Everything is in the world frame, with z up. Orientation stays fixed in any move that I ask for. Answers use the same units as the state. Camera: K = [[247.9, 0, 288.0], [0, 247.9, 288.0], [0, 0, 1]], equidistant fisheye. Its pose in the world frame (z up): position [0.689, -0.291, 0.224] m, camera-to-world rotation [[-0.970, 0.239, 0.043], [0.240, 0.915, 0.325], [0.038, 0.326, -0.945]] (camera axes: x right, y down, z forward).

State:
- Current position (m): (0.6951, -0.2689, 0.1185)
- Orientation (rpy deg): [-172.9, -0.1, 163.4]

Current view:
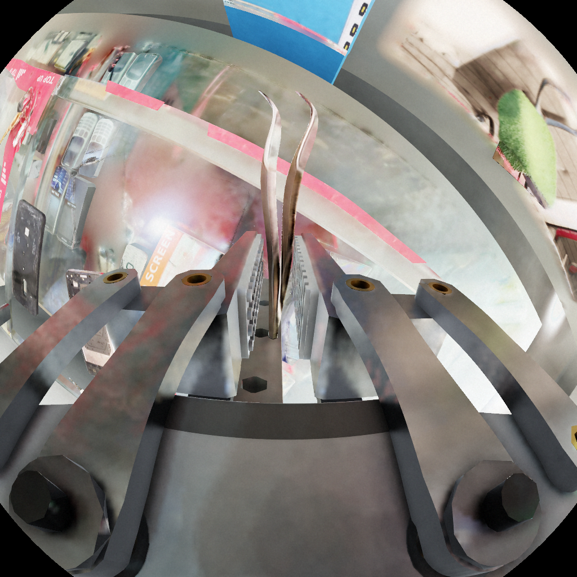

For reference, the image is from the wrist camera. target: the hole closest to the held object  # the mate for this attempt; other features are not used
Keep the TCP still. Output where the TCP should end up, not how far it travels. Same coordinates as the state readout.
(0.6951, -0.2689, 0.1185)
